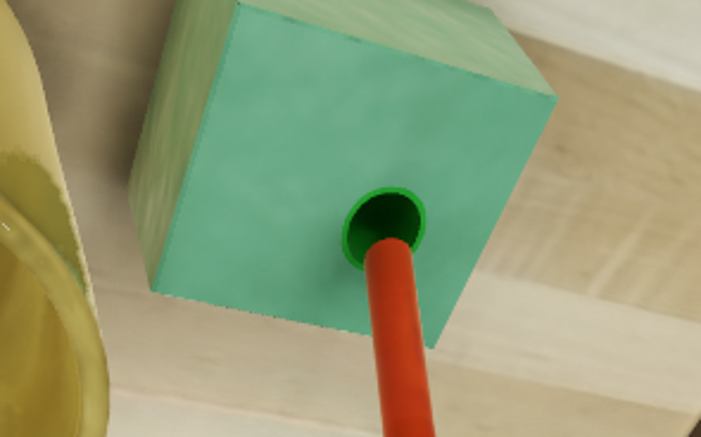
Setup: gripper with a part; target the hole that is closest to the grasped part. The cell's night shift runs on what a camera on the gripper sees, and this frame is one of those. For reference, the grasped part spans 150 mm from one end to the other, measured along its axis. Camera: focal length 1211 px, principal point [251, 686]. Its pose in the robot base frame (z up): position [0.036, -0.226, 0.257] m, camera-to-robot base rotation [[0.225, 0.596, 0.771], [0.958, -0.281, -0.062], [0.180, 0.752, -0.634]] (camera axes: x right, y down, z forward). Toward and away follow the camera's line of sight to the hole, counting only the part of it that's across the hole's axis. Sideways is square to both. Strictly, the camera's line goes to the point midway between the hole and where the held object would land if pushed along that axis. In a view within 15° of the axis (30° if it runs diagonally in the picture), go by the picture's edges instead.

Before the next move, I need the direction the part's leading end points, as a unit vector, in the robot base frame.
[-0.14, 0.19, -0.97]
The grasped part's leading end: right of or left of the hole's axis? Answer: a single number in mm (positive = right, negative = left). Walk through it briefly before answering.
Leading end at [387, 259], hole at [383, 230]
Gap along the axis ≈ 9.7 mm
Pushed straight in, it lands at [375, 233]
Its miss has a component of 8.7 px left
Scale that way ≈ 5.23 px/mm
Offset = 8.7 / 5.23 = 1.7 mm
Answer: -1.7
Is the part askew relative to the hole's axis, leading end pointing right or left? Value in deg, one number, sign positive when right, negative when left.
12
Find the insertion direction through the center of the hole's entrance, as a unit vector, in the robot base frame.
[0.00, 0.00, -1.00]
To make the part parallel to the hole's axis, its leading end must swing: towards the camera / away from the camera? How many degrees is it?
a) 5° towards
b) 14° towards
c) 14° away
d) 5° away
d
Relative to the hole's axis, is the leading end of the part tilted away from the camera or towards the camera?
towards
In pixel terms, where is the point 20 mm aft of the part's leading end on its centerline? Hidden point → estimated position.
[396, 334]
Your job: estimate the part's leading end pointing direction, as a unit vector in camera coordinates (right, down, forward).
[-0.03, -0.87, 0.50]
